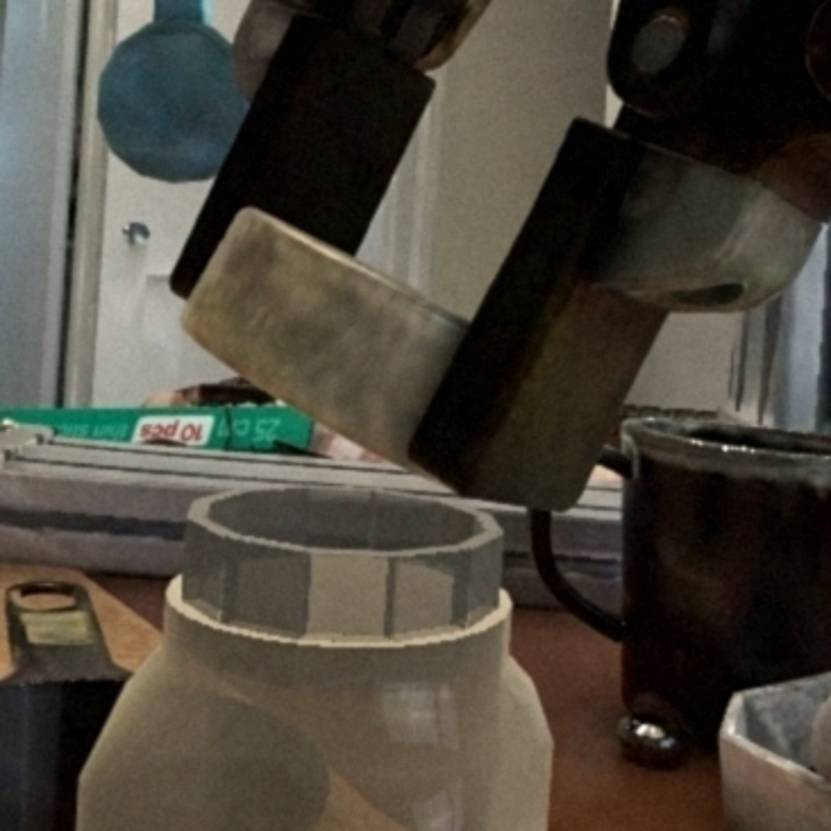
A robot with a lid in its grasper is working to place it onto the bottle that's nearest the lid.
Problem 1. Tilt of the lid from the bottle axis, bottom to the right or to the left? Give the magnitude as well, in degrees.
26° left

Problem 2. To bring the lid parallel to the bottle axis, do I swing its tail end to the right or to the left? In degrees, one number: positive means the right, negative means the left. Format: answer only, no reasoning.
-26

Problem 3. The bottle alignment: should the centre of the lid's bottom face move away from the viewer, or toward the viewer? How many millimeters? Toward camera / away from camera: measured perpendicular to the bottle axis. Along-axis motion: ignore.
0.2 mm toward

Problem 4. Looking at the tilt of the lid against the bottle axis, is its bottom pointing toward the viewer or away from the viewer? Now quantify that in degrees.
1° toward
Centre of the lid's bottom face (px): (337, 411)
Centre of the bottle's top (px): (344, 515)
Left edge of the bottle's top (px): (186, 506)
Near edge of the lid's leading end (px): (335, 436)
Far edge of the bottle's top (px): (345, 485)
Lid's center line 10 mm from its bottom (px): (380, 333)
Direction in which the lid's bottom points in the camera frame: [-0.49, 0.87, -0.03]
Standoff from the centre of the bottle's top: 11.5 mm
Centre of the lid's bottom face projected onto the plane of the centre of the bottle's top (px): (330, 513)
